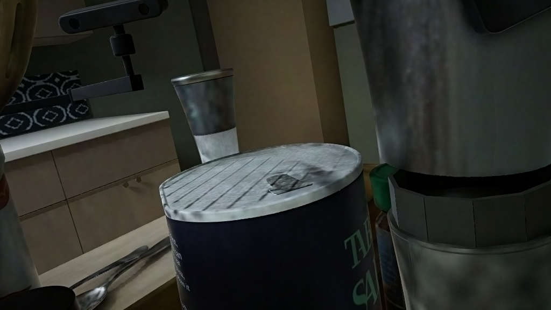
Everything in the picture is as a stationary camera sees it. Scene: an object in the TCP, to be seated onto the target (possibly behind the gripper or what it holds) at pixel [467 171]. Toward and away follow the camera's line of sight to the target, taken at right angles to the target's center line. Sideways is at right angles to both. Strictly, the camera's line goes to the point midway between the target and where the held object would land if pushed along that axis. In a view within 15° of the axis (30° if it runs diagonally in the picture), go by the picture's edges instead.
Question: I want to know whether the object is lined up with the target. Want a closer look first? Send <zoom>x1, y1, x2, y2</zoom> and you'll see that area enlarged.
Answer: <zoom>261, 0, 551, 290</zoom>
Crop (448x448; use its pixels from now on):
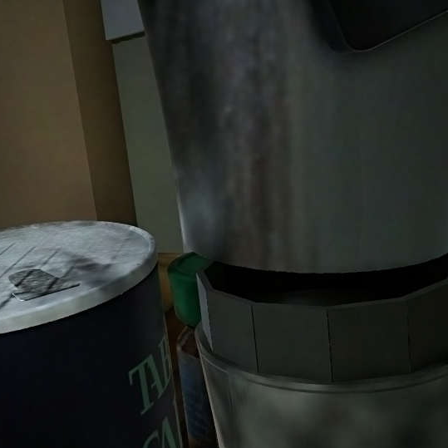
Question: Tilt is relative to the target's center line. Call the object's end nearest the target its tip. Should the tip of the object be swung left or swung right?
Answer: It should be swung right.
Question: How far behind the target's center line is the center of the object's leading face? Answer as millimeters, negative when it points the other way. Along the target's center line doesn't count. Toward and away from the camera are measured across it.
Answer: 8.0
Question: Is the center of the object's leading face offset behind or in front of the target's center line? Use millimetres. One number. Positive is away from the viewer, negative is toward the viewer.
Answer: 8.0
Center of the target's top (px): (318, 264)
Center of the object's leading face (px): (309, 235)
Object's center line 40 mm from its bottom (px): (310, 21)
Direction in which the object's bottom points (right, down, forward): [0.11, 0.96, 0.24]
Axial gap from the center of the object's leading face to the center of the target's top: 3.4 mm
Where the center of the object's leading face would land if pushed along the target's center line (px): (311, 252)
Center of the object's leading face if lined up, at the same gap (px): (317, 247)
